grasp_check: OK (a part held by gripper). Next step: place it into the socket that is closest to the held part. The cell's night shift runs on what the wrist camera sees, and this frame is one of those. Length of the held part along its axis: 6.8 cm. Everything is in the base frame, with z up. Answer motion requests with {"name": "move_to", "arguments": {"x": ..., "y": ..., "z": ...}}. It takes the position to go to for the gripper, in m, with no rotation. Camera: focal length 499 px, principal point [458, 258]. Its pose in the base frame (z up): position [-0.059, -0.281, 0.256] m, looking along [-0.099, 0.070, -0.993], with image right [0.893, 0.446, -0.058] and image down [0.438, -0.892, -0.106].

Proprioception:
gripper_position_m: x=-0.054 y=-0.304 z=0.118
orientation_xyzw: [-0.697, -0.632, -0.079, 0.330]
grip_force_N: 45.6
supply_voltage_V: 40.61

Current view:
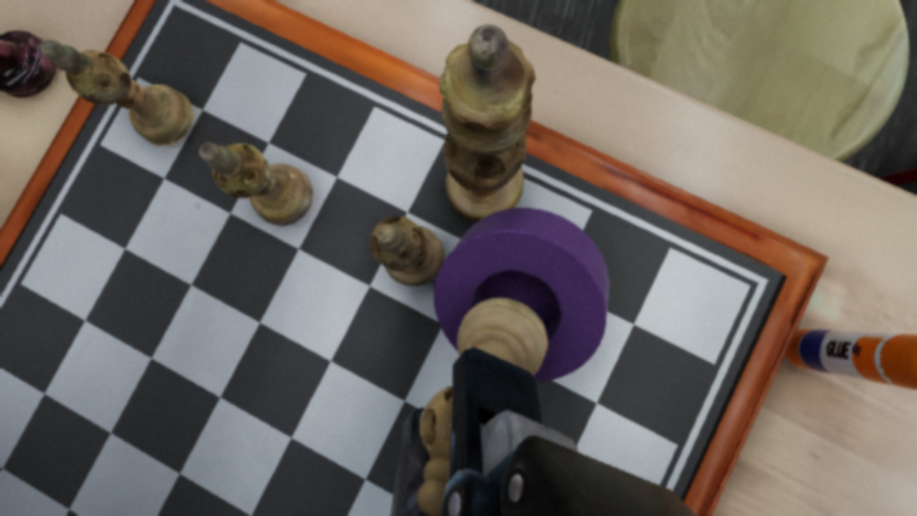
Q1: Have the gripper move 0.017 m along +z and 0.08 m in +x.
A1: {"name": "move_to", "arguments": {"x": 0.026, "y": -0.304, "z": 0.135}}
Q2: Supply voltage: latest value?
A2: 40.61 V
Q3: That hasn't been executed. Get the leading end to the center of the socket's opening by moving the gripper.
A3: {"name": "move_to", "arguments": {"x": -0.054, "y": -0.296, "z": 0.112}}
